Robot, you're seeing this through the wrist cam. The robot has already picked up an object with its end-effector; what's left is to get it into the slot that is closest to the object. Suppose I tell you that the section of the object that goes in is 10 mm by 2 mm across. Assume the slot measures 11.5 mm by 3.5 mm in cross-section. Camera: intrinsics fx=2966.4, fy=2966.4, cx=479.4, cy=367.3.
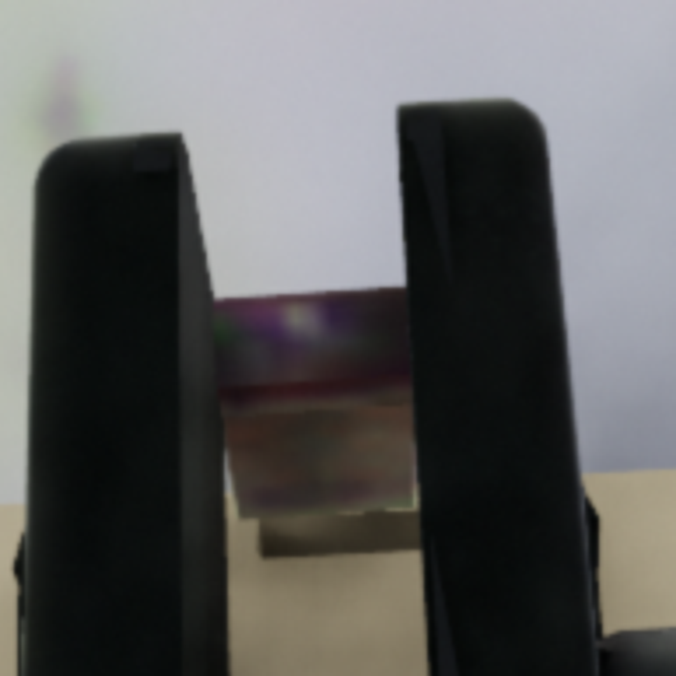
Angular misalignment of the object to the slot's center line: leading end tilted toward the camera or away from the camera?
Away

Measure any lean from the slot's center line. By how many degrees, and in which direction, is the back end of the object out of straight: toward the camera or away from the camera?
24°, toward the camera

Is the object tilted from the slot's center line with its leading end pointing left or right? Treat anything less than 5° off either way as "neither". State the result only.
neither

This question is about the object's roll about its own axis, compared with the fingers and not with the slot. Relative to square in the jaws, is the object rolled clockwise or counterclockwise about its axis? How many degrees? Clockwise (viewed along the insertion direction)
Counterclockwise, 1°

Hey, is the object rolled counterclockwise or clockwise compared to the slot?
Counterclockwise
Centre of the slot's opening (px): [358, 533]
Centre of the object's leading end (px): [325, 500]
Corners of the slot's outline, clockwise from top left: [258, 518], [459, 507], [460, 548], [256, 559]
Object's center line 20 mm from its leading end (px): [311, 326]
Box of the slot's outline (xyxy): [256, 507, 460, 559]
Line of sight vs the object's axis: 25°
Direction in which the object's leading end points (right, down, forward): [-0.01, 0.47, 0.88]
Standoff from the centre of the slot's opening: 4.5 mm
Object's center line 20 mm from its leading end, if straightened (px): [297, 202]
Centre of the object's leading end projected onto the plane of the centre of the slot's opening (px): [331, 560]
